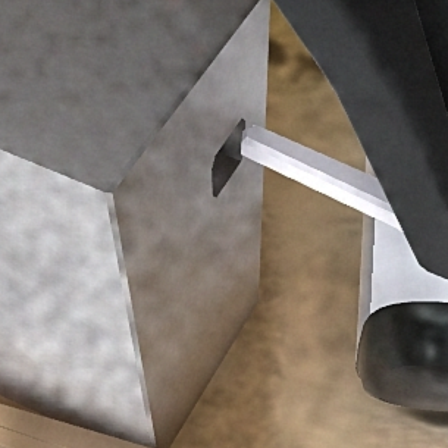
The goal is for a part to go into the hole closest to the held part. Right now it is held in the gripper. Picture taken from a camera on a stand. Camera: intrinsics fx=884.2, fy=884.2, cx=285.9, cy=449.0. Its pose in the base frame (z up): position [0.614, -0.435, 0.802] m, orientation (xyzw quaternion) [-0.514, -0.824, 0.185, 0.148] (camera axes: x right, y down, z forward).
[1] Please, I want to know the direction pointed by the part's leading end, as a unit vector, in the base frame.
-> [-0.04, -1.00, 0.03]

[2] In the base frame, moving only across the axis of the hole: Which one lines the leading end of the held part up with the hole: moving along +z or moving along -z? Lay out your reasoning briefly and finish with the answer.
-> Move toward the bottom of the picture ≈ 3.6 mm, along [0.73, 0.00, -0.68]
Move to the far side ≈ -2.5 mm, along [-0.68, 0.00, -0.73]
z: 3.6 × -0.68 + -2.5 × -0.73 = -0.6 mm
Answer: -z

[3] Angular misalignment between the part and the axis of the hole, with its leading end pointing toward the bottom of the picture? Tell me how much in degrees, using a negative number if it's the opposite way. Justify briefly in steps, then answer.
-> Leading end at x=242, y=136
20 mm back along its center line: x=359, y=190
If it were straight, that would be at x=362, y=183
The difference has a component of 7.0 px toward the bottom of the picture
At about 7.02 px/mm, that's 7.0 / 7.02 = 1.0 mm
Its rear end leans asin(1.0 / 20) = 3° that way, so its leading end points toward the top of the picture
Answer: -3

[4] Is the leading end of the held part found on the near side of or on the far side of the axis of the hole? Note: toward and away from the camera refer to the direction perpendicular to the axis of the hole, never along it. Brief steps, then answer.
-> Leading end at x=242, y=136, hole at x=229, y=158
Gap along the axis ≈ 0.1 mm
Pushed straight in, it lands at x=241, y=136
Its miss has a component of 5.4 px to the far side
Scale that way ≈ 2.16 px/mm
Offset = 5.4 / 2.16 = 2.5 mm
Answer: Far side
